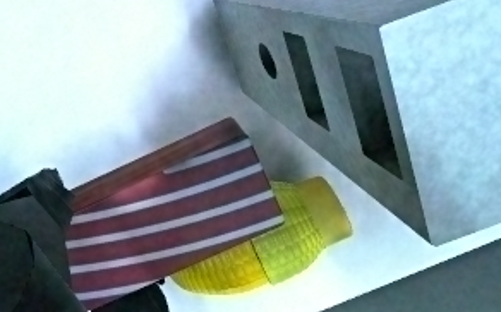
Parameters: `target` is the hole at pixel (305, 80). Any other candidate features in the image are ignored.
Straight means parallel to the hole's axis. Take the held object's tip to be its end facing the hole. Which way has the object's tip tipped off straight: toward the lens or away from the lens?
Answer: Toward the lens, by 4°.
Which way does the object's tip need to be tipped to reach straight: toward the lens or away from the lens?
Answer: Away from the lens, by 4°.
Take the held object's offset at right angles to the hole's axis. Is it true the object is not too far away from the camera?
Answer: Yes
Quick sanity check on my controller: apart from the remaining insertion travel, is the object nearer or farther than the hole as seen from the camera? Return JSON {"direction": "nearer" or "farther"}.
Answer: {"direction": "nearer"}
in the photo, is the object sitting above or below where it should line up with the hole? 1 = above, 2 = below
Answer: 2
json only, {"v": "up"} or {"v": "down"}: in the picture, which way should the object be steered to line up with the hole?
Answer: {"v": "up"}
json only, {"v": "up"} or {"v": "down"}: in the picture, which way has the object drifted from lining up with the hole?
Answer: {"v": "down"}
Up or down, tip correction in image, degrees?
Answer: Down 4°
